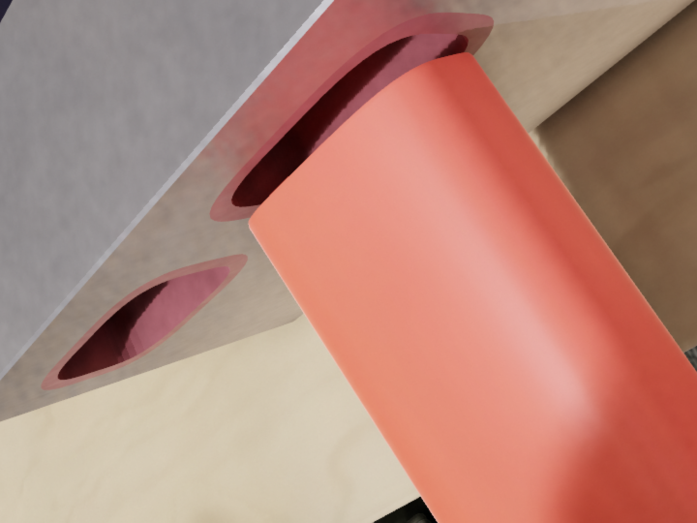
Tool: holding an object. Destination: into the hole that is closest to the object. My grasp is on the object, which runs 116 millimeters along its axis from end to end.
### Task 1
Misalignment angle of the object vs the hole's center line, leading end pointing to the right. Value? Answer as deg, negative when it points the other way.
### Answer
-5
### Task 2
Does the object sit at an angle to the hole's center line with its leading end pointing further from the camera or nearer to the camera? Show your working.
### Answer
If it were straight, the object would be seen about 71° from end-on
It's seen about 77° from end-on
Its rear end leans 77 - 71 = 6° further from the camera, so its leading end points nearer to the camera
Answer: nearer
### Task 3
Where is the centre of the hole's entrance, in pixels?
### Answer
(345, 126)
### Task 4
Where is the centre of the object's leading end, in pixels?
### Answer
(354, 143)
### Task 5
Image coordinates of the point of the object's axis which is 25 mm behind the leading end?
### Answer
(459, 300)
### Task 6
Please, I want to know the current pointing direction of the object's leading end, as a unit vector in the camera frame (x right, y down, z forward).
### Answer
[-0.56, -0.82, 0.14]
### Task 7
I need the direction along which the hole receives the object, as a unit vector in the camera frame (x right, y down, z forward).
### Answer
[-0.48, -0.84, 0.25]
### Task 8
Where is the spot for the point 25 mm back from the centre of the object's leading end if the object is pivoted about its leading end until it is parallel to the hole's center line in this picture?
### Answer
(442, 309)
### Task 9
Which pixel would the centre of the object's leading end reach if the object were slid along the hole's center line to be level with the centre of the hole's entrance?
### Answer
(345, 127)
